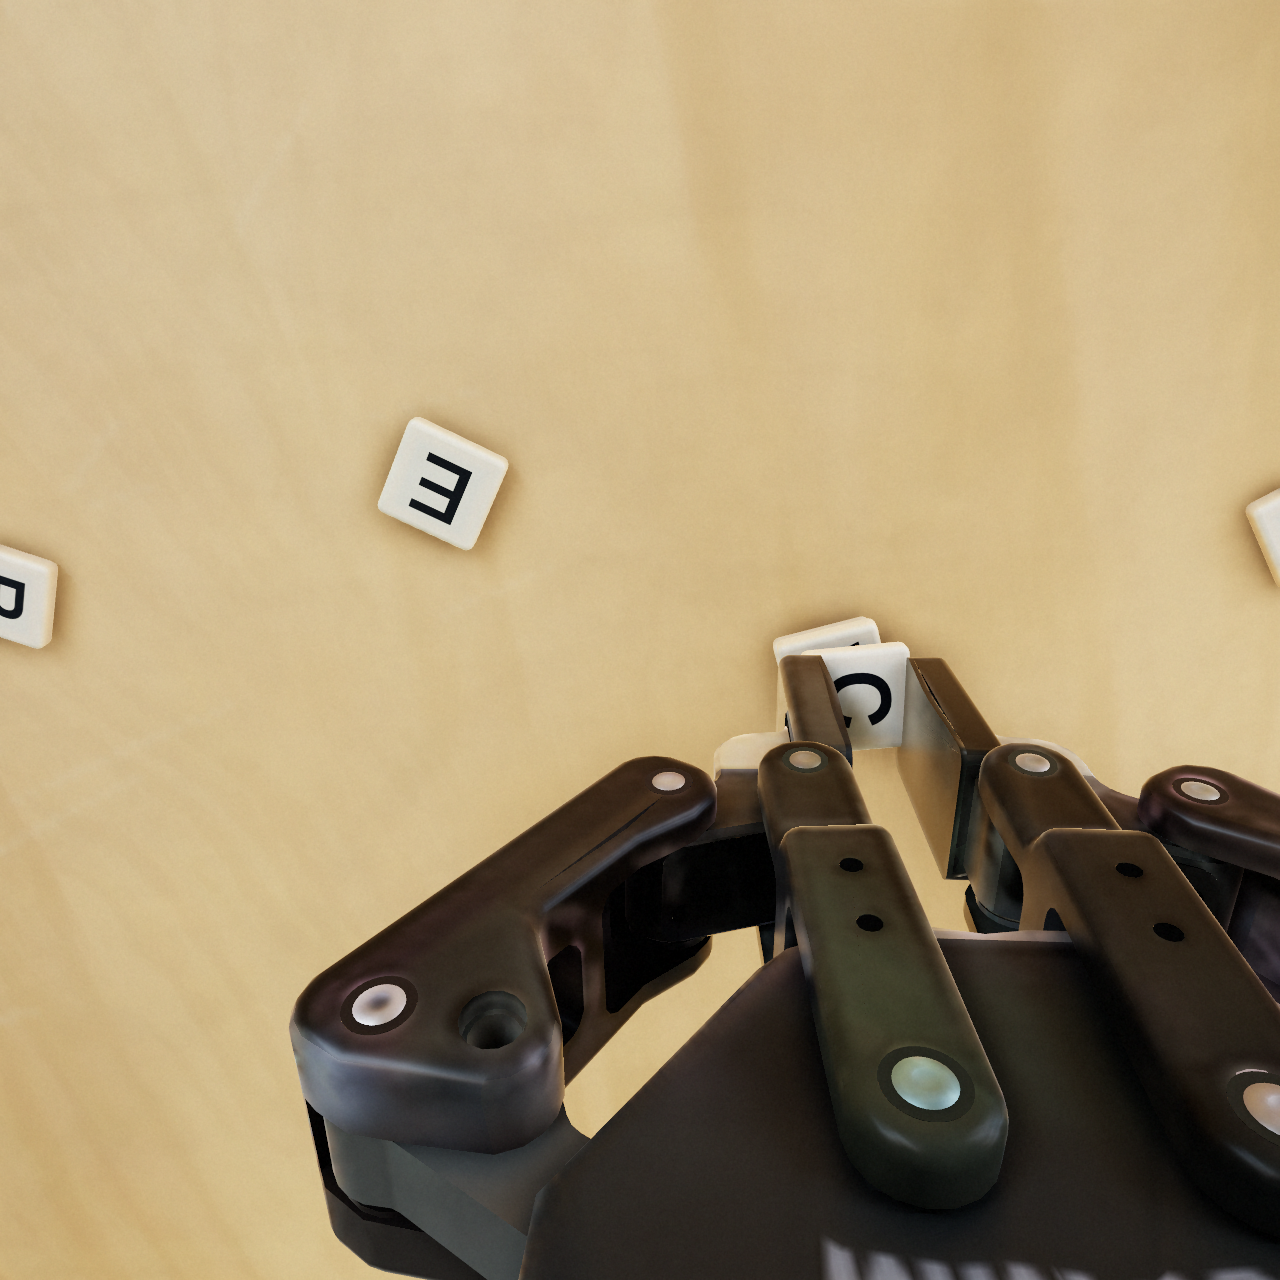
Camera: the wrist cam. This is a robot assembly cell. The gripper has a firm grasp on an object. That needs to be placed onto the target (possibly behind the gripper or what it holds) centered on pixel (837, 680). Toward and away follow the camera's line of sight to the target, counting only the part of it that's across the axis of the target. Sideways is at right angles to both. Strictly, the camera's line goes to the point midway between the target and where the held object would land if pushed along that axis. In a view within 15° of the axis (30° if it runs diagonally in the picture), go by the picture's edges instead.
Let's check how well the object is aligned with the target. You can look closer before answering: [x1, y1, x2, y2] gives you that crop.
[740, 550, 1000, 810]
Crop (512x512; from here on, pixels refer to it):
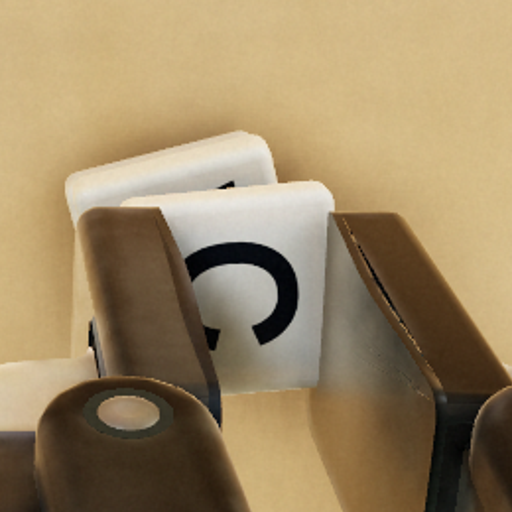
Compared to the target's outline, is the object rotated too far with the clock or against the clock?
with
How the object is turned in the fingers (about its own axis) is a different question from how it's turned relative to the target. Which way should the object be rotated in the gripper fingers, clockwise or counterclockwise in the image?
Clockwise
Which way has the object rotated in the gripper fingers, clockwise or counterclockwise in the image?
Counterclockwise
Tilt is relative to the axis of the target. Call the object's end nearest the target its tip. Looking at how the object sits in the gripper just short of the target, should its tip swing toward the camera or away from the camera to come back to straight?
Its tip should swing 9° toward the camera.
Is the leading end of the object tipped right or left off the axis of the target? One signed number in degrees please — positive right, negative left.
-3
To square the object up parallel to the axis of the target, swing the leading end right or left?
Right
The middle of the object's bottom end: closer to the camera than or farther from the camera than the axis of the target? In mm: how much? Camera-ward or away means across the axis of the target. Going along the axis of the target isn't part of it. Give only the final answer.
0.3 mm closer
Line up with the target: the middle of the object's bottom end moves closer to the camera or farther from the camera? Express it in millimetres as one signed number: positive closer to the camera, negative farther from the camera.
-0.3
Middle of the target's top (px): [191, 256]
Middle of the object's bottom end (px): [225, 285]
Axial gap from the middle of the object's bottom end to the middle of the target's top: 7.6 mm
